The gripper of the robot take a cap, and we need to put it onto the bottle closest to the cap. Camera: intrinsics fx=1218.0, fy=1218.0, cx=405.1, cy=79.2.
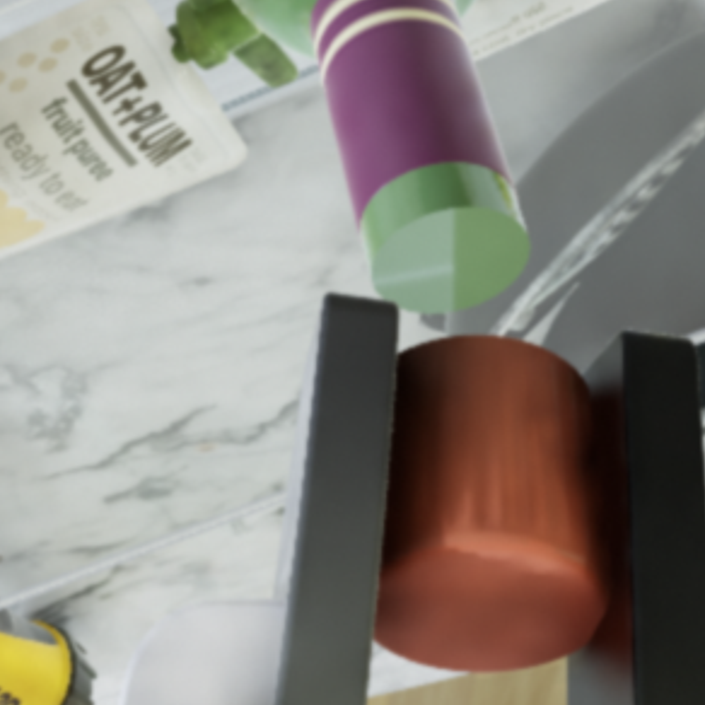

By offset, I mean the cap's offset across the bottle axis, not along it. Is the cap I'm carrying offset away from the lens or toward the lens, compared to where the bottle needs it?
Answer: It's offset toward the lens.
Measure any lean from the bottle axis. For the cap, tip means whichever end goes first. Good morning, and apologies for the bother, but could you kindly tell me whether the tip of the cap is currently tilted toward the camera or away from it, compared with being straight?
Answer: Away
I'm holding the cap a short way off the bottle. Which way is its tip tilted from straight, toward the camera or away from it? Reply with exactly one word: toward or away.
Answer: away
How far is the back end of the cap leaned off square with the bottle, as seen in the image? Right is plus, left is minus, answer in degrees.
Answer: -11°
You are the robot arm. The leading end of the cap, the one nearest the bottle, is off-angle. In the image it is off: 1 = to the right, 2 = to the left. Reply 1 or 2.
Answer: 1
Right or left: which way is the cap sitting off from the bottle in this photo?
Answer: left
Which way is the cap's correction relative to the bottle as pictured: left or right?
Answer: Right
